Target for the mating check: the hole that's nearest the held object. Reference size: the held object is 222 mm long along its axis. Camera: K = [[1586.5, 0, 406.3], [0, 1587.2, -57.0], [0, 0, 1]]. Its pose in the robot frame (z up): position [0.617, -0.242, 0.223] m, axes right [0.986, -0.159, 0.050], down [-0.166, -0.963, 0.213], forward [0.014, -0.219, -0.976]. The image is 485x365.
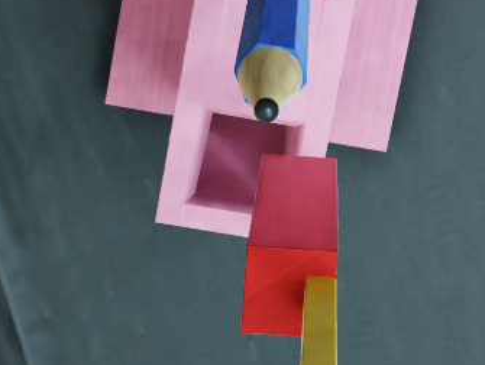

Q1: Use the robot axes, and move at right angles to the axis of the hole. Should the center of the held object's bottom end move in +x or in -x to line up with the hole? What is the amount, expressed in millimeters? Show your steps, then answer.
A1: Move right ≈ -11.5 mm, along [0.96, -0.27, 0.00]
Move away from the camera ≈ 4.9 mm, along [-0.27, -0.96, 0.00]
x: -11.5 × 0.96 + 4.9 × -0.27 = -12.4 mm
Answer: -x, 12.4 mm
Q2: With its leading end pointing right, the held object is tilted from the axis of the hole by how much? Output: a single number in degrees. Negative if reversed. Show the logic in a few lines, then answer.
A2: Leading end at (297, 191)
50 mm back along its center line: (290, 272)
If it were straight, that would be at (292, 299)
The difference has a component of 3.9 px left
At about 5.88 px/mm, that's 3.9 / 5.88 = 0.7 mm
Its rear end leans asin(0.7 / 50) = 1° that way, so its leading end points right
Answer: 1
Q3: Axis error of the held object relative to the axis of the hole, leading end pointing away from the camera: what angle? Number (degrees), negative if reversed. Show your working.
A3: Leading end at (297, 191)
50 mm back along its center line: (290, 272)
If it were straight, that would be at (292, 299)
The difference has a component of 25.8 px toward the camera
At about 5.48 px/mm, that's 25.8 / 5.48 = 4.7 mm
Its rear end leans asin(4.7 / 50) = 5° that way, so its leading end points away from the camera
Answer: 5
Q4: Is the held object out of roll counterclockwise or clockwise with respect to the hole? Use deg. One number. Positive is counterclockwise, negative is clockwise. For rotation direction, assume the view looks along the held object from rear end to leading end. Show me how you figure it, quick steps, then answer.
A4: Across its leading end, its midline runs from (259, 189) to (334, 194)
Matched to the hole, that would run from (260, 185) to (333, 198)
So it's rolled about 6° counterclockwise
Answer: 6
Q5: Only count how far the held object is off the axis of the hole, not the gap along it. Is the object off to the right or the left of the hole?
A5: It's off to the right.
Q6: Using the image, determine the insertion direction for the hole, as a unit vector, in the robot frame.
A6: [0.00, 0.00, -1.00]
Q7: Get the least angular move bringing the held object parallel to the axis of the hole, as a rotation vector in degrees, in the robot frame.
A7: [5, -1, 0]
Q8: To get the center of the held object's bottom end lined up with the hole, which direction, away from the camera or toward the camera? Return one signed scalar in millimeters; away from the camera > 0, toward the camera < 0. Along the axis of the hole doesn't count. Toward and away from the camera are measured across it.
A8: 4.9
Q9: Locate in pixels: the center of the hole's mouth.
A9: (244, 163)
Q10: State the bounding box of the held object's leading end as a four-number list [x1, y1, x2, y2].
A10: [257, 152, 337, 230]
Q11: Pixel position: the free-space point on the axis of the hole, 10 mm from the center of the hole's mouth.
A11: (242, 179)
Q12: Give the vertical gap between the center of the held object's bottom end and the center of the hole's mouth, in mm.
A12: 26.9 mm
